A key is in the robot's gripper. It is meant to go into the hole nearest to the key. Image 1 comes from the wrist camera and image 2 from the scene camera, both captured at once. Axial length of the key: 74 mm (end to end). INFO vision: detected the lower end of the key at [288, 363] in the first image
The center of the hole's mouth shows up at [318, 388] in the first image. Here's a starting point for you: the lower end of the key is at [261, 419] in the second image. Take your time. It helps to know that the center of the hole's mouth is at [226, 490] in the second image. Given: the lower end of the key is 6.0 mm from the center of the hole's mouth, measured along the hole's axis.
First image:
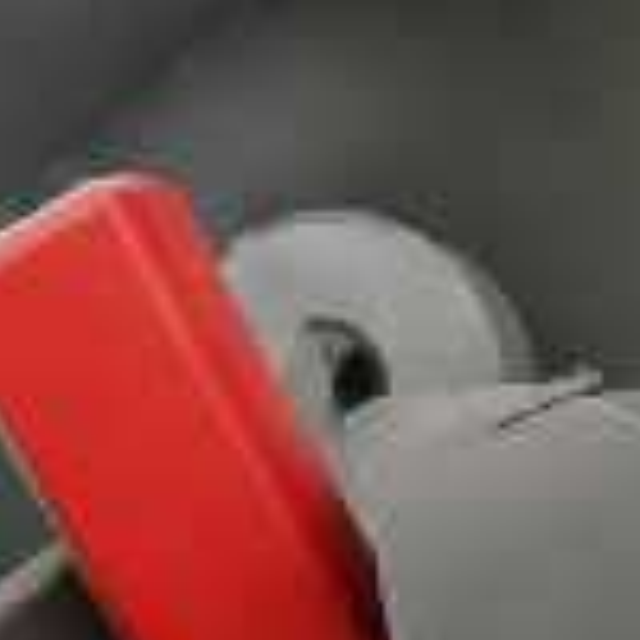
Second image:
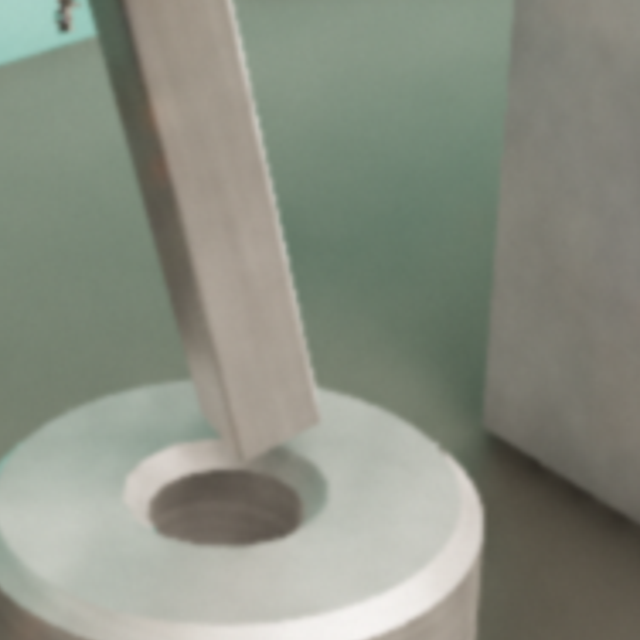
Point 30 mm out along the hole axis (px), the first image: [222, 392]
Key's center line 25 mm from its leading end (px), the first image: [273, 407]
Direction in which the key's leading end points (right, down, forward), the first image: [0.05, -0.20, 0.98]
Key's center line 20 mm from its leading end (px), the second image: [218, 244]
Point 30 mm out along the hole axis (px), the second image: [225, 164]
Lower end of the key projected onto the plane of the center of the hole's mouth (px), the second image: [261, 480]
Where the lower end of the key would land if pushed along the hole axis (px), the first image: [305, 363]

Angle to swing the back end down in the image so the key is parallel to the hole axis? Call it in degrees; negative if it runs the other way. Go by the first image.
-10

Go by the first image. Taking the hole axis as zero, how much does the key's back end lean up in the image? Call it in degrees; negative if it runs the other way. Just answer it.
-10

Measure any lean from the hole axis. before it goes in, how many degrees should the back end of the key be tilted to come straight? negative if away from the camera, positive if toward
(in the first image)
-16°

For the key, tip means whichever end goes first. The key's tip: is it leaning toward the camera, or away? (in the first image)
away

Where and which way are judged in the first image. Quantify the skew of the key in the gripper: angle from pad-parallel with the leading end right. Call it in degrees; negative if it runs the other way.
-1

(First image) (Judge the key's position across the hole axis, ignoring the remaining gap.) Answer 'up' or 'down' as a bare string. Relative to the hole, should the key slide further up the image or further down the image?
down

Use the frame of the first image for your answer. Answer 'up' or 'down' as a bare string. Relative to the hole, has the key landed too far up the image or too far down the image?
up
